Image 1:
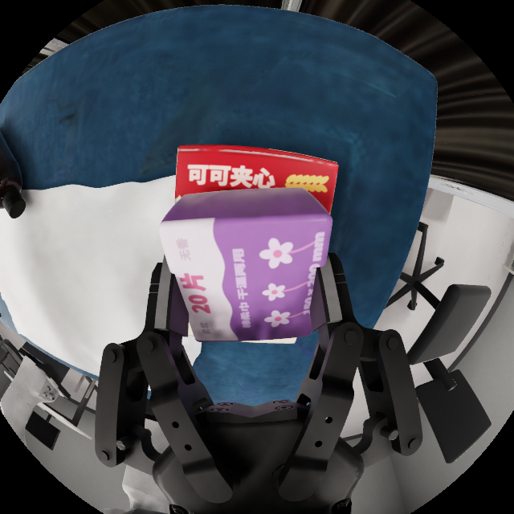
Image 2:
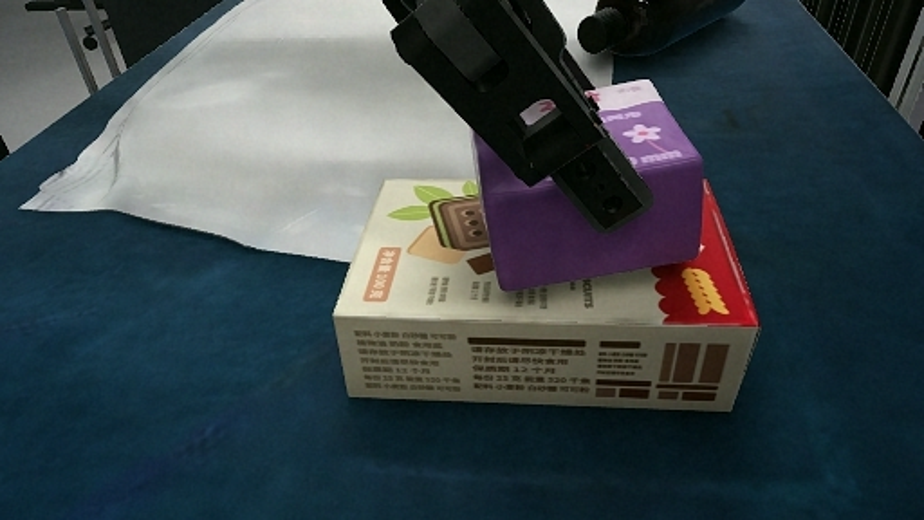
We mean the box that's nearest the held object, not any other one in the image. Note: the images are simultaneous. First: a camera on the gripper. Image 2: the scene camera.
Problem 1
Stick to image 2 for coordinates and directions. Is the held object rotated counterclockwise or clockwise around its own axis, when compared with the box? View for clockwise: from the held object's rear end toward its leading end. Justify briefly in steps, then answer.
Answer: Across its leading end, its midline runs from (486, 241) to (671, 208)
Matched to the box, that would run from (486, 233) to (675, 216)
So it's rolled about 9° counterclockwise
Answer: counterclockwise
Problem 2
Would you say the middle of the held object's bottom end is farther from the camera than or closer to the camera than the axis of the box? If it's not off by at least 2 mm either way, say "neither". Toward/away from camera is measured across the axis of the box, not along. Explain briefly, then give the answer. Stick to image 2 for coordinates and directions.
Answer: Image 2: leading end at (578, 225), box at (539, 239)
Image 1: leading end at (245, 249), box at (247, 267)
Let g be the gap along the axis, d the offset away from image 2's camera, and s the offset to the right in image 2
s ≈ 15.4 mm
In image 2 it looks 6.1 mm out along the axis: 0.81 g + 0.58 d - 0.02 s = 6.1
In image 1 it looks -1.4 mm across the axis (right is positive): -1.0 d + 0.07 s = -1.4
Solving: g = 6.1 mm, d = 2.5 mm
Answer: farther
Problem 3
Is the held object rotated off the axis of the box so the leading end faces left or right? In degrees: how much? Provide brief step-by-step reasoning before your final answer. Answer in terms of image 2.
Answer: Leading end at (578, 225)
10 mm back along its center line: (576, 204)
If it were straight, that would be at (579, 204)
The difference has a component of 3.3 px left
At about 2.58 px/mm, that's 3.3 / 2.58 = 1.3 mm
Its rear end leans asin(1.3 / 10) = 7° that way, so its leading end points right
Answer: right, 7°
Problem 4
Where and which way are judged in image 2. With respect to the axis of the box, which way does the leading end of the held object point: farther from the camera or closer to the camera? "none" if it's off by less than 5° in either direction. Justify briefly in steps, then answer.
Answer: If it were straight, the held object would be seen about 56° from end-on
It's seen about 54° from end-on
Its rear end leans 56 - 54 = 2° closer to the camera, so its leading end points farther from the camera
Answer: none
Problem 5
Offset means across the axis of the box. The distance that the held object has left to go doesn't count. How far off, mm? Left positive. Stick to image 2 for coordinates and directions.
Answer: -15.4 mm
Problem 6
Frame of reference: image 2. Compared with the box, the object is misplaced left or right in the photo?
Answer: Right
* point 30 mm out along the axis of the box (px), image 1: (245, 293)
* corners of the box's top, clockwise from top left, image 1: (175, 145), (342, 163), (295, 344), (184, 335)
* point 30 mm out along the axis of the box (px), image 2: (540, 175)
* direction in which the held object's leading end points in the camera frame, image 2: [0.19, 0.77, 0.61]
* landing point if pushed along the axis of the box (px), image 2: (577, 237)
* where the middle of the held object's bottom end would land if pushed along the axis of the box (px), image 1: (246, 245)
